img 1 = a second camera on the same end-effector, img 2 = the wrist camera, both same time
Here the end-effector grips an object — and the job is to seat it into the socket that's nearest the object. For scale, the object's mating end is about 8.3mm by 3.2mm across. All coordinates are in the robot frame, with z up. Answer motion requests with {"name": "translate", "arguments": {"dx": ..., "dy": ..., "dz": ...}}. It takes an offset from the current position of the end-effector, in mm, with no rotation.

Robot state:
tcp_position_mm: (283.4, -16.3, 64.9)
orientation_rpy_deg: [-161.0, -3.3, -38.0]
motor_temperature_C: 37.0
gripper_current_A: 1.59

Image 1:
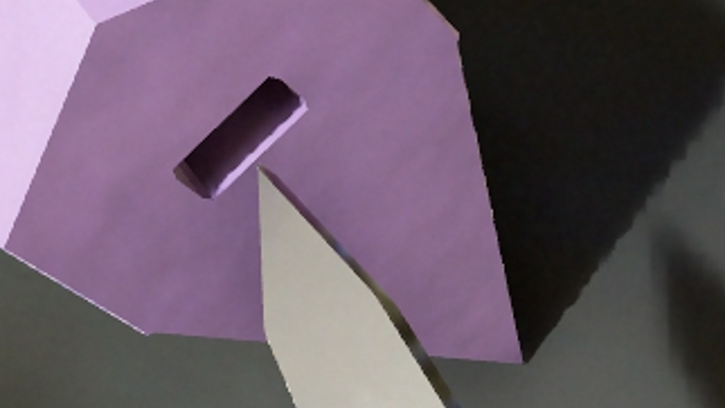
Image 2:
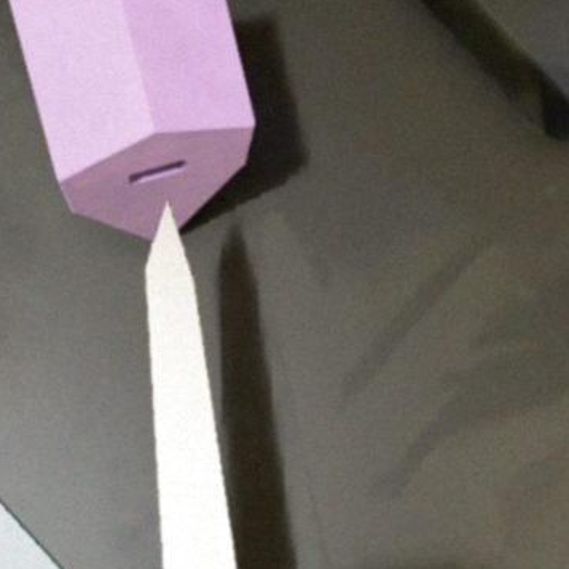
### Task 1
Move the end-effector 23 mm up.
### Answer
{"name": "translate", "arguments": {"dx": 0.0, "dy": 0.0, "dz": 23.0}}
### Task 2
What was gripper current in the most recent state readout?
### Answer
1.59 A
